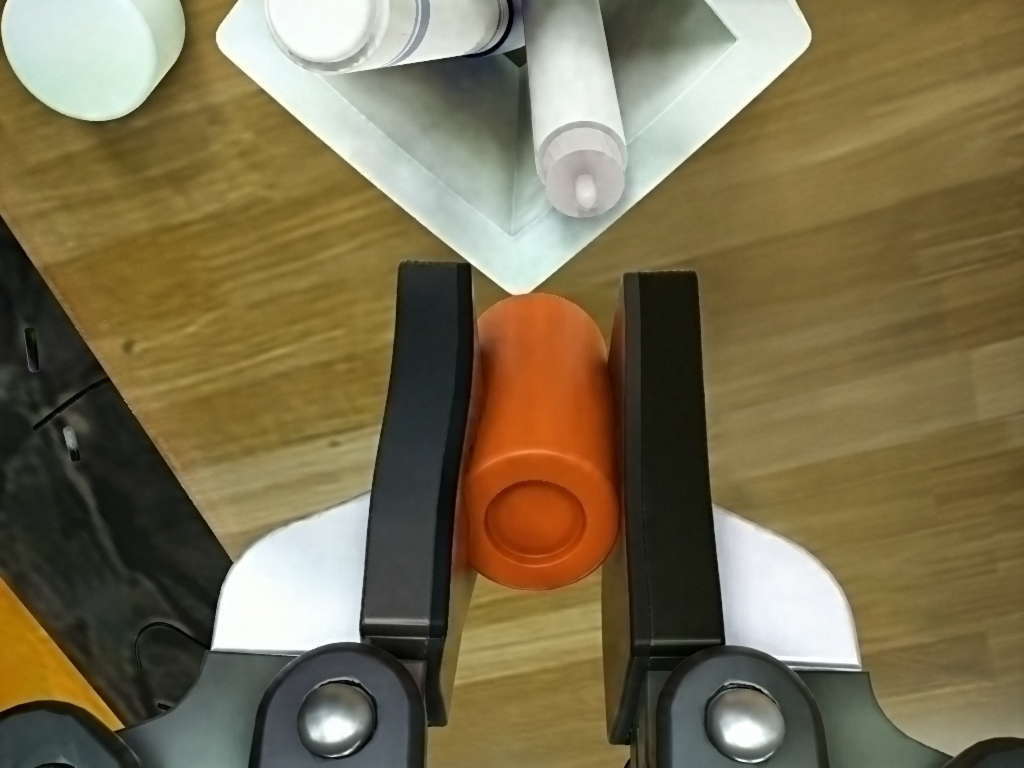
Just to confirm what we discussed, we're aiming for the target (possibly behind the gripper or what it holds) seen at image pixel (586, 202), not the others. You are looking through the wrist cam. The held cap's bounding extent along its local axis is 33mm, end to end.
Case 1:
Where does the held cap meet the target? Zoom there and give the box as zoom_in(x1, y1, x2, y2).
zoom_in(310, 30, 850, 570)
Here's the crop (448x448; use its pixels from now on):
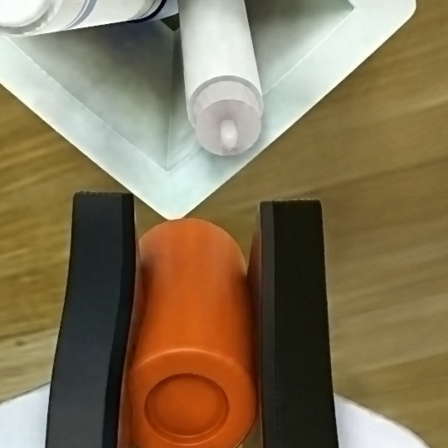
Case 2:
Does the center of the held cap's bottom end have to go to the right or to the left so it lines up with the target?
right
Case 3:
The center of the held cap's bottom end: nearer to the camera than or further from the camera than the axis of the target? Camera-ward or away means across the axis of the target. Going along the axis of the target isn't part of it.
nearer
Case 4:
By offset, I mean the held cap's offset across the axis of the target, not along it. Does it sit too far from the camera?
No.
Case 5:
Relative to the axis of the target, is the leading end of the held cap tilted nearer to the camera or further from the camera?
further
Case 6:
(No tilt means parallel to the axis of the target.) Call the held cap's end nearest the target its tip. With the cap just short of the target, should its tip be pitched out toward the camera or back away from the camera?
Out toward the camera
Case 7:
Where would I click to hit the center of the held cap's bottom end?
[186, 272]
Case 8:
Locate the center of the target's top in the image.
[229, 143]
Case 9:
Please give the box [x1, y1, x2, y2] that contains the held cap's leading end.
[127, 217, 245, 324]
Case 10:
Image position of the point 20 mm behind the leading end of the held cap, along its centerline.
[186, 347]
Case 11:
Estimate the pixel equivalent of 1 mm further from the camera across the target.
5.1
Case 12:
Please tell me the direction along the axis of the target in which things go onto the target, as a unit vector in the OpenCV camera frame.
[0.03, -0.58, 0.81]
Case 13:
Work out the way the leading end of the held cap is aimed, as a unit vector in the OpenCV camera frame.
[0.02, -0.45, 0.89]
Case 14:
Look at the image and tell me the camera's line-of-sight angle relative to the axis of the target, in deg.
27
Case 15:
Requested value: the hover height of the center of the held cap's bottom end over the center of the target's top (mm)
46
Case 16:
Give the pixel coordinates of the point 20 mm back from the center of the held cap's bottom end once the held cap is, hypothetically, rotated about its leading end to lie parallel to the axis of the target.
[184, 369]
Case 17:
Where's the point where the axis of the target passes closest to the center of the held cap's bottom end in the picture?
[238, 297]
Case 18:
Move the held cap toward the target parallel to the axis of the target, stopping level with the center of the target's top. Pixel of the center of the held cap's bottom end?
[190, 122]
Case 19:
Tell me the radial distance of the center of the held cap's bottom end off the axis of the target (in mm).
8
